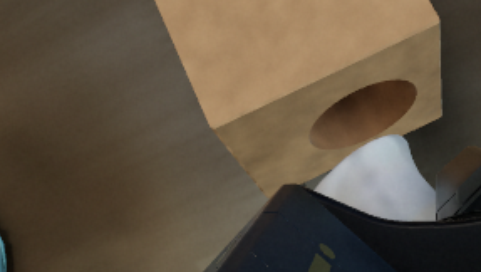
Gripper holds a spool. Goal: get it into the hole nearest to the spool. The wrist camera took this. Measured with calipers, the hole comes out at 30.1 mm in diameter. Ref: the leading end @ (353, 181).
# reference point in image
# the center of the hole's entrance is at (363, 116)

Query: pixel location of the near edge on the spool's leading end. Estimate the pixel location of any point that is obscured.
(341, 160)
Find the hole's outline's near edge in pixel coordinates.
(353, 92)
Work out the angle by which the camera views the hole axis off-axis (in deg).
66 degrees
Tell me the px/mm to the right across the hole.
3.9
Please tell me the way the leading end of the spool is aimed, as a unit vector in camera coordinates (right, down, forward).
[-0.63, -0.72, 0.28]
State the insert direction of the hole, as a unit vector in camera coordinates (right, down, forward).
[-0.43, -0.86, 0.29]
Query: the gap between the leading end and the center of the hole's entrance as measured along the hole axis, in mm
20.8 mm
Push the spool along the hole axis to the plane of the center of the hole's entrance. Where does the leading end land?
(316, 105)
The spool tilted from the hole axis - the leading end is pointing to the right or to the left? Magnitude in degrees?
Left, 14 degrees
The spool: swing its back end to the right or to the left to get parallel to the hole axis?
Left
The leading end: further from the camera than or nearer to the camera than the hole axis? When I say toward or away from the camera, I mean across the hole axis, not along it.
Nearer
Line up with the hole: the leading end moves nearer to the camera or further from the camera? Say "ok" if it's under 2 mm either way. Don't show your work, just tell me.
Further
